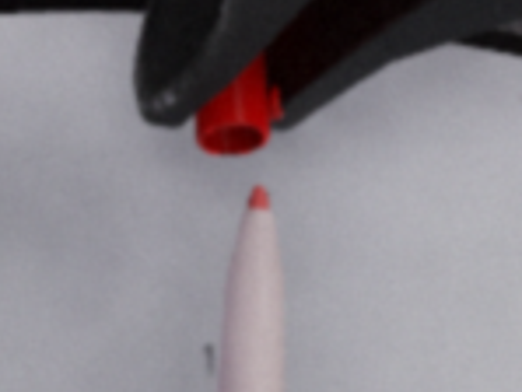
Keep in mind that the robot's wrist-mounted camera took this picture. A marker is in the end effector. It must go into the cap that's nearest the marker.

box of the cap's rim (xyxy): [202, 125, 264, 153]
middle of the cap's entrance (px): [233, 139]
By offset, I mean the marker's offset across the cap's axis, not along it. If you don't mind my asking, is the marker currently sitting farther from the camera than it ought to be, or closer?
closer
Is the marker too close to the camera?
Yes.
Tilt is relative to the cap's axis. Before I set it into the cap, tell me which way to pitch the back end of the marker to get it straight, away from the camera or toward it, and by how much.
Toward the camera by 4.0°
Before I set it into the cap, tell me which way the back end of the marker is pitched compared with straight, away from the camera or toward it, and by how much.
Away from the camera by 4.0°
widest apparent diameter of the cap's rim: 62 px
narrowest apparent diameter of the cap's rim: 28 px
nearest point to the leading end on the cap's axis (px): [237, 199]
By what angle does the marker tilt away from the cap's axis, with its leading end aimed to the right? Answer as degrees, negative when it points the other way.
6.2
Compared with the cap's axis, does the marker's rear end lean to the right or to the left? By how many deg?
left, 6.2 degrees
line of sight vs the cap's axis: 60.9 degrees
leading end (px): [259, 186]
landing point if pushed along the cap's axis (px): [254, 126]
